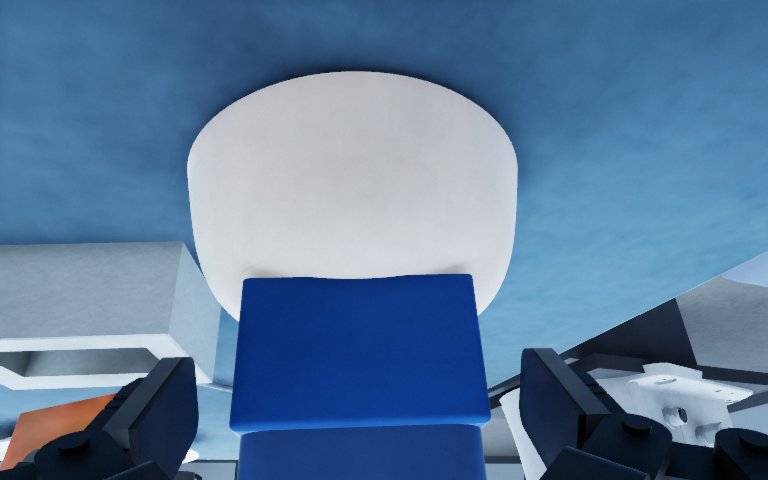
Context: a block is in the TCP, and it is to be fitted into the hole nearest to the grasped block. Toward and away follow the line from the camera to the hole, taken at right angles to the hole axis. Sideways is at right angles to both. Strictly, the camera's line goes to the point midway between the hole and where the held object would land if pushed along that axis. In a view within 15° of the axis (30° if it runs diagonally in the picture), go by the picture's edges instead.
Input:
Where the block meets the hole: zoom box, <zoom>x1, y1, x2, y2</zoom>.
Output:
<zoom>0, 130, 350, 480</zoom>
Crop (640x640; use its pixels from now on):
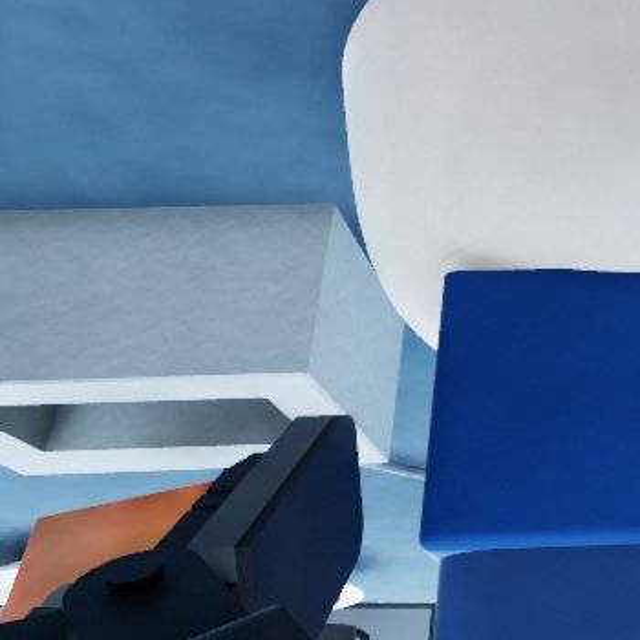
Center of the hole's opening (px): (148, 426)
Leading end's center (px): (199, 519)
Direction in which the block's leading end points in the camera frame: [-0.09, -0.74, 0.66]
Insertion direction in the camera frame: [-0.04, -0.87, 0.49]
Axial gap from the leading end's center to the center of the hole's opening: 19.6 mm
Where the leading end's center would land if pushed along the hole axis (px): (215, 437)
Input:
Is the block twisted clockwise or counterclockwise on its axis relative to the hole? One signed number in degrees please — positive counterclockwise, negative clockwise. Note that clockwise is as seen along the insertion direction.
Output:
15
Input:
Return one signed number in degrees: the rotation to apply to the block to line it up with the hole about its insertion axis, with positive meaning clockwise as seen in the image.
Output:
15
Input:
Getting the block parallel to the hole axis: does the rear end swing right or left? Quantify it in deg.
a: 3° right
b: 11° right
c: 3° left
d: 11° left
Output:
a
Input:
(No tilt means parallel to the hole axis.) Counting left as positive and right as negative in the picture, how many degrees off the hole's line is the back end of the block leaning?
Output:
3°
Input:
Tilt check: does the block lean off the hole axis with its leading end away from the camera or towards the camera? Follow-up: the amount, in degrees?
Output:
Away, 12°
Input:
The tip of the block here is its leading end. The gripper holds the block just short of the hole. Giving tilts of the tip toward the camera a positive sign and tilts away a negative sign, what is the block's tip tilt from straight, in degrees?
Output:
-12°
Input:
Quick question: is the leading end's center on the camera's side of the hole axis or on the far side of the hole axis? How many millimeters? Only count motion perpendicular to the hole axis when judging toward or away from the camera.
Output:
Far side, 4.4 mm
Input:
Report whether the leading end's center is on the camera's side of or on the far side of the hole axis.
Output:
Far side
